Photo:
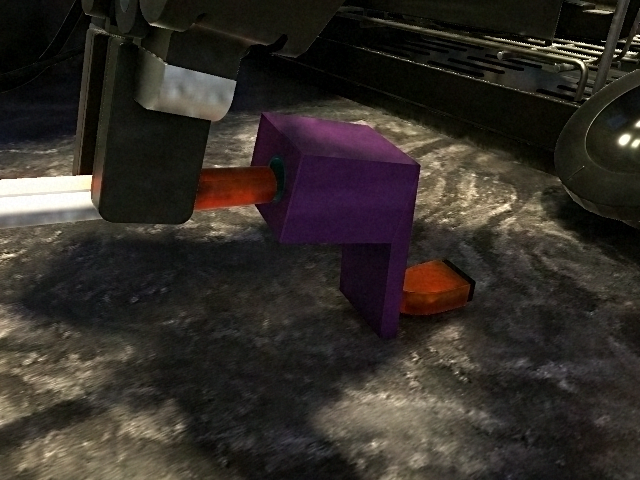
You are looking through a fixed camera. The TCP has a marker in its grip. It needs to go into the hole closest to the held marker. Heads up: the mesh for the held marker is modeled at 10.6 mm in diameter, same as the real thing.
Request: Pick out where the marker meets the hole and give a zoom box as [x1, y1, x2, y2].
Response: [160, 120, 300, 260]
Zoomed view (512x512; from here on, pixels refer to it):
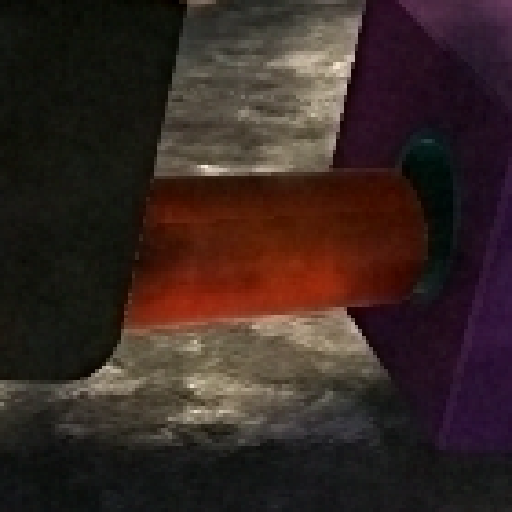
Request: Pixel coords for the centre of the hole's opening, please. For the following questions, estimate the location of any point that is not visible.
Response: [422, 215]
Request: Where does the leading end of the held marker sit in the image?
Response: [392, 235]
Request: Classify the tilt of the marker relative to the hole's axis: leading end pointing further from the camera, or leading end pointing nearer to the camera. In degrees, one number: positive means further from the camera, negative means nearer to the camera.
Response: 9
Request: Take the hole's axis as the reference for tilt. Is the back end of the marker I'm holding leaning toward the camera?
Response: Yes.
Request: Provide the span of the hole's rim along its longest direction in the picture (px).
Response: 153 px
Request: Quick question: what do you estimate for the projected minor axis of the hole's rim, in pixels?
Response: 61 px
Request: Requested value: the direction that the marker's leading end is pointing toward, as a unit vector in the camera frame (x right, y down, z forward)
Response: [0.80, -0.13, 0.59]
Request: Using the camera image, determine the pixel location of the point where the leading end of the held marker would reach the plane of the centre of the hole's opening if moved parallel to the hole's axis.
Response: [416, 236]
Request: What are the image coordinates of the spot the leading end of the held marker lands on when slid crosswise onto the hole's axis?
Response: [398, 214]
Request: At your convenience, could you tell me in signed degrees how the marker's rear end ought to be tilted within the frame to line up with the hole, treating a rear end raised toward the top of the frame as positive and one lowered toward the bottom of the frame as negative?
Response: +6°
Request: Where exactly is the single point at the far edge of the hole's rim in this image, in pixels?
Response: [392, 214]
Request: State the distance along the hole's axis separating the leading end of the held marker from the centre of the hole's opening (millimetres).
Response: 2.0 mm
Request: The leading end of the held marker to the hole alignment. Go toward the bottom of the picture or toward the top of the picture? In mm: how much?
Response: up, 1.6 mm
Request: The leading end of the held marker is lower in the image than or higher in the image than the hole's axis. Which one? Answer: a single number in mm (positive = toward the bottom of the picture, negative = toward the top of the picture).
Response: 1.6
